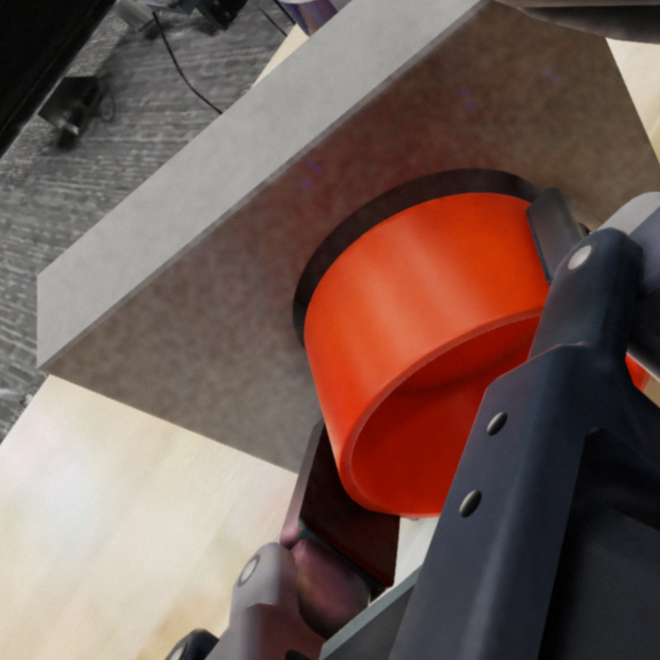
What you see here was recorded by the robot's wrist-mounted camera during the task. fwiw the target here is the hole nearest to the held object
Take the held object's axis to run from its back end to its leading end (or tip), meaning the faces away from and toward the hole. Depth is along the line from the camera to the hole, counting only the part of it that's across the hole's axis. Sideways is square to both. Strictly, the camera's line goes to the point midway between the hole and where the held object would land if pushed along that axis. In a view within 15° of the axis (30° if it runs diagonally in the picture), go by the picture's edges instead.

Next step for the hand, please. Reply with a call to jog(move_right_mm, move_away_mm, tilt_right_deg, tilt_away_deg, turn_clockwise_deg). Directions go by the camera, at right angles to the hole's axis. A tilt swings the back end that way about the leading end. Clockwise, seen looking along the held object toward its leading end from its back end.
jog(0.4, -0.9, 1, 1, 0)

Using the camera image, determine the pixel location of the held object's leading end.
(436, 300)

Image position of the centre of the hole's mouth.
(430, 286)

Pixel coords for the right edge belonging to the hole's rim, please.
(556, 217)

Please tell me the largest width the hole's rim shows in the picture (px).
286

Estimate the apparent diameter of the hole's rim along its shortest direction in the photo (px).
182

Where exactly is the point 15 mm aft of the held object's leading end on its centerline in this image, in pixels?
(463, 351)

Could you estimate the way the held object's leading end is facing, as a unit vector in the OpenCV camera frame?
[-0.30, -0.67, 0.68]

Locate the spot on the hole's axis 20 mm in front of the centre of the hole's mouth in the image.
(468, 354)

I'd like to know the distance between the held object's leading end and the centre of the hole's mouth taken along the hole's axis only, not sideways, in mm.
3.5

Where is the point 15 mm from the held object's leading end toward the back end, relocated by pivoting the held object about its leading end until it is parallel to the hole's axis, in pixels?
(464, 352)

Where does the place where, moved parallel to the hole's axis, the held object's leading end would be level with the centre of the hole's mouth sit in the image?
(430, 290)
